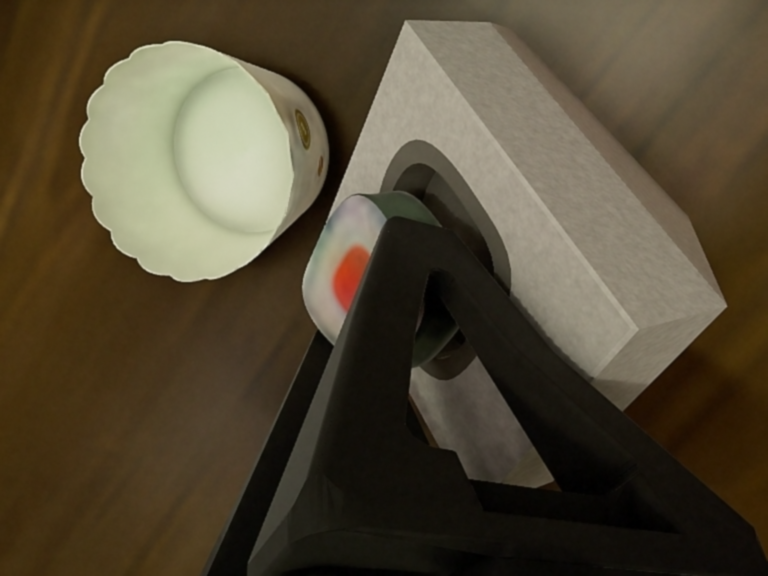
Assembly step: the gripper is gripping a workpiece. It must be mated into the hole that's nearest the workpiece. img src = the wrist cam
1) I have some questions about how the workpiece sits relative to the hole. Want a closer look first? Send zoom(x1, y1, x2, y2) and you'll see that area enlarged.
zoom(210, 60, 590, 440)
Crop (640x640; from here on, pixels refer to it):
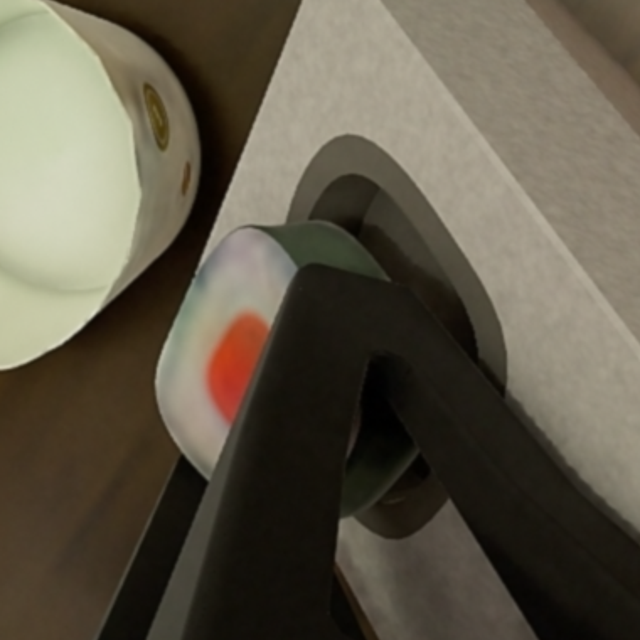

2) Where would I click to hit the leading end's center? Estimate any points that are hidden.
[334, 371]

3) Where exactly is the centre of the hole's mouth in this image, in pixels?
[368, 342]

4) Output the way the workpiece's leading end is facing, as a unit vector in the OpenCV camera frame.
[0.75, -0.12, 0.65]

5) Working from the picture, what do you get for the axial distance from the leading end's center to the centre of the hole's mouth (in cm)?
0.38 cm

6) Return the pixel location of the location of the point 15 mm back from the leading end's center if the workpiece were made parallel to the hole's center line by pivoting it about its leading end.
[231, 389]

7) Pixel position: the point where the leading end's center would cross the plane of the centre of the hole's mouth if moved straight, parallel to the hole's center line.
[359, 366]

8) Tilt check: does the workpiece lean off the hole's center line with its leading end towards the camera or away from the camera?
away

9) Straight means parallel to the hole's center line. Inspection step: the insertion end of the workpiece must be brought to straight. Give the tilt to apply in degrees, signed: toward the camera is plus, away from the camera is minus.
9°

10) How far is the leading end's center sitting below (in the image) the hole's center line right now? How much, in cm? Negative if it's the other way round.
0.28

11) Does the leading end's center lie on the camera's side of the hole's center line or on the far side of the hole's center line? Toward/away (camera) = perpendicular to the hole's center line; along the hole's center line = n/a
far side
